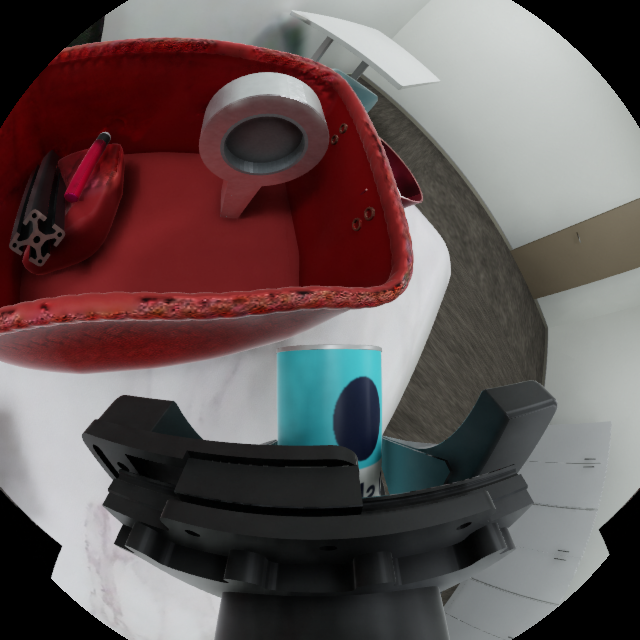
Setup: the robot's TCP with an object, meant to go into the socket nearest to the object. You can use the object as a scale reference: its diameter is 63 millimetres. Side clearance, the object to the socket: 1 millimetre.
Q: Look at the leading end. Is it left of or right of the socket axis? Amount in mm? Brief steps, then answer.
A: Leading end at [329, 349], socket at [264, 147]
Gap along the axis ≈ 161.4 mm
Pushed straight in, it lands at [297, 148]
Its miss has a component of 32.8 px right
Scale that way ≈ 1.24 px/mm
Offset = 32.8 / 1.24 = 26.5 mm
Answer: Right, 26.5 mm

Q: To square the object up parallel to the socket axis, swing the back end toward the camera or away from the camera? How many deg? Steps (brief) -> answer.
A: Leading end at [329, 349]
50 mm back along its center line: [329, 432]
If it were straight, that would be at [341, 430]
The difference has a component of 1.2 px toward the camera
At about 0.47 px/mm, that's 1.2 / 0.47 = 2.6 mm
Its back end leans asin(2.6 / 50) = 3° that way, so its leading end points away from the camera
Answer: Away, 3°

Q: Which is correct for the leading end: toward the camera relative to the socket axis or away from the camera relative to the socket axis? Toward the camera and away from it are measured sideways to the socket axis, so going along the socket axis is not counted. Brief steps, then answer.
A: Leading end at [329, 349], socket at [264, 147]
Gap along the axis ≈ 161.4 mm
Pushed straight in, it lands at [297, 148]
Its miss has a component of 4.5 px away from the camera
Scale that way ≈ 0.85 px/mm
Offset = 4.5 / 0.85 = 5.3 mm
Answer: Away
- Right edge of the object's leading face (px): [380, 349]
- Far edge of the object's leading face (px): [325, 353]
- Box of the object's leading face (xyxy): [276, 344, 382, 353]
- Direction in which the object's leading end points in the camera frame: [-0.01, -0.98, 0.20]
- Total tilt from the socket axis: 9°
